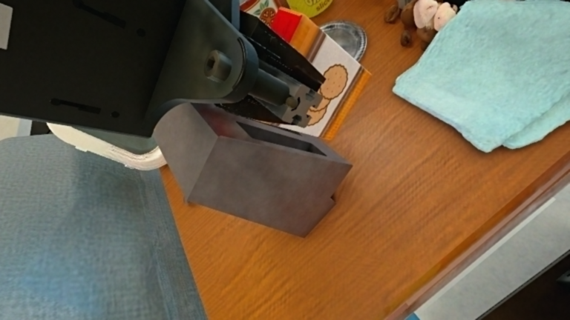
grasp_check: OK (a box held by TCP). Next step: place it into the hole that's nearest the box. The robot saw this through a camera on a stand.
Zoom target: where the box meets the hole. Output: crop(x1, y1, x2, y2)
crop(160, 0, 400, 240)
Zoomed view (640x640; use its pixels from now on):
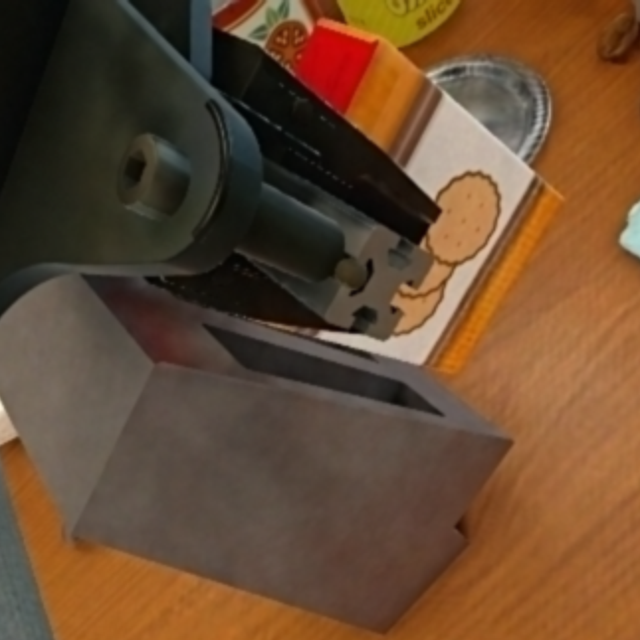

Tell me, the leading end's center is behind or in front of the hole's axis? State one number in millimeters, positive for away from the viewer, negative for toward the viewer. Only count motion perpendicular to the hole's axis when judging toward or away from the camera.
-5

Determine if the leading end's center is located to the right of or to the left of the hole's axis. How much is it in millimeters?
left, 3 mm

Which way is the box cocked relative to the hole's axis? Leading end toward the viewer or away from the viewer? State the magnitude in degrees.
away, 1°

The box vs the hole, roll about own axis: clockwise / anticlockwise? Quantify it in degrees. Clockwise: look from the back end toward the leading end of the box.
0°

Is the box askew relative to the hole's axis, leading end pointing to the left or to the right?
right

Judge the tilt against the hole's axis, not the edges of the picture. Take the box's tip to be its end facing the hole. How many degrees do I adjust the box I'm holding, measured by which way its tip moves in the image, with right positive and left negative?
-2°
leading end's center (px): [349, 335]
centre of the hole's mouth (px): [342, 377]
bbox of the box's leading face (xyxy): [198, 278, 458, 376]
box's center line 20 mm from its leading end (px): [393, 252]
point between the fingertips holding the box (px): [351, 233]
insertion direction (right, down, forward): [-0.50, 0.81, 0.30]
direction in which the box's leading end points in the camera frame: [-0.46, 0.83, 0.32]
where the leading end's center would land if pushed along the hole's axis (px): [326, 373]
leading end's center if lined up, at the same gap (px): [364, 340]
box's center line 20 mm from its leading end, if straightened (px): [396, 254]
